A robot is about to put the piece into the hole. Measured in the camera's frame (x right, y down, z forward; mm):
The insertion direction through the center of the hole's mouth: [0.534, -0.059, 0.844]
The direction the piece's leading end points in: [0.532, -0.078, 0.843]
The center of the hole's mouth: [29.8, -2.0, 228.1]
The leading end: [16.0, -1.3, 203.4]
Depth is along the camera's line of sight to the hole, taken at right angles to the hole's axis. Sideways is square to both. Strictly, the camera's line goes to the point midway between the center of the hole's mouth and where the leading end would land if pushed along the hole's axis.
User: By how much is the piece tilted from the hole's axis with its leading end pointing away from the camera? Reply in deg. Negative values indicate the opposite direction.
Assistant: 0

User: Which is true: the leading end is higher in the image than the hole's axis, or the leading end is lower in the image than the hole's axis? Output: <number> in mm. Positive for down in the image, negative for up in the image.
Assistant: -0.9

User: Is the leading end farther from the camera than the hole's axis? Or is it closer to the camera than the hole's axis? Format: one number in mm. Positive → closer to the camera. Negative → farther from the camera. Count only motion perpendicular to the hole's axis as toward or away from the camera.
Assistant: 1.6

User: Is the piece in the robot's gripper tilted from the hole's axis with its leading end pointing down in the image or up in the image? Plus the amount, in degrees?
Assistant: 1° up
